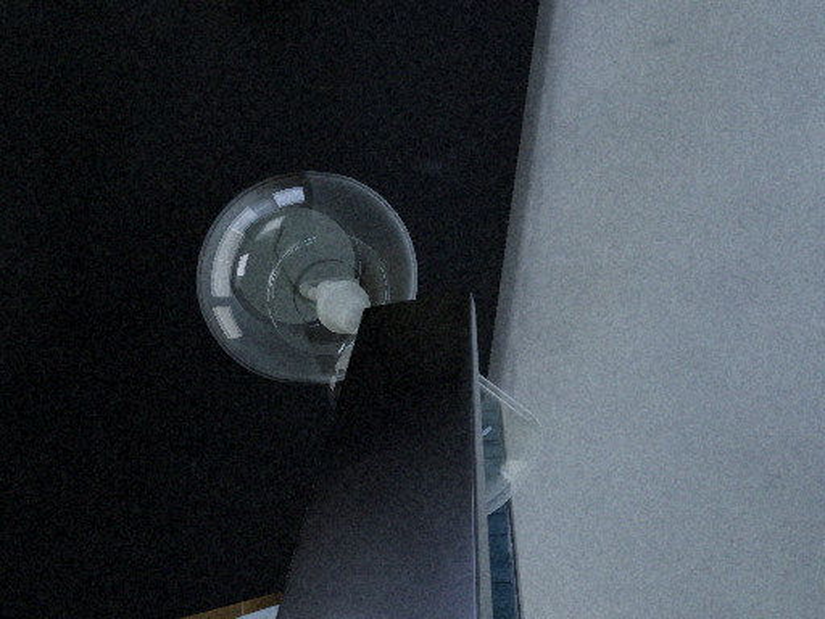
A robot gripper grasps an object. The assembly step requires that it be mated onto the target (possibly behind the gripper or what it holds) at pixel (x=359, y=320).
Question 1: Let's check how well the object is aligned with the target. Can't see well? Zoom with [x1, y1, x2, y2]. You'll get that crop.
[290, 270, 480, 460]
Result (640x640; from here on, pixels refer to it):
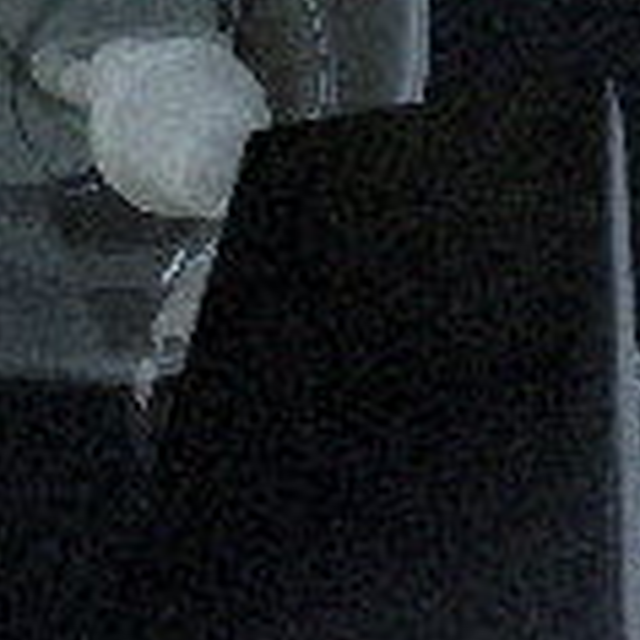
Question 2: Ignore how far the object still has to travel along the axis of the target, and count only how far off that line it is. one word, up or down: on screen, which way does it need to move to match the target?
up
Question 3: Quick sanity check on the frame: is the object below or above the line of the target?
Below
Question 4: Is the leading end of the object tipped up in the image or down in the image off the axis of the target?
up
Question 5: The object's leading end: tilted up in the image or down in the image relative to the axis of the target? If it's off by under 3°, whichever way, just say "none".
up
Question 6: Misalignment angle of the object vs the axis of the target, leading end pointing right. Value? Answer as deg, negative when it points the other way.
-12
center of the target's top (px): [232, 173]
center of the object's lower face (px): [331, 326]
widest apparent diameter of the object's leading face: 463 px
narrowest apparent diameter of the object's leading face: 318 px
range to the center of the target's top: 13.5 cm
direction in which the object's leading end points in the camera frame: [-0.57, -0.40, 0.71]
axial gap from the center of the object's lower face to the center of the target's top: 26.8 mm
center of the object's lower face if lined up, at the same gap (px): [339, 268]
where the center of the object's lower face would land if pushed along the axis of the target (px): [227, 222]
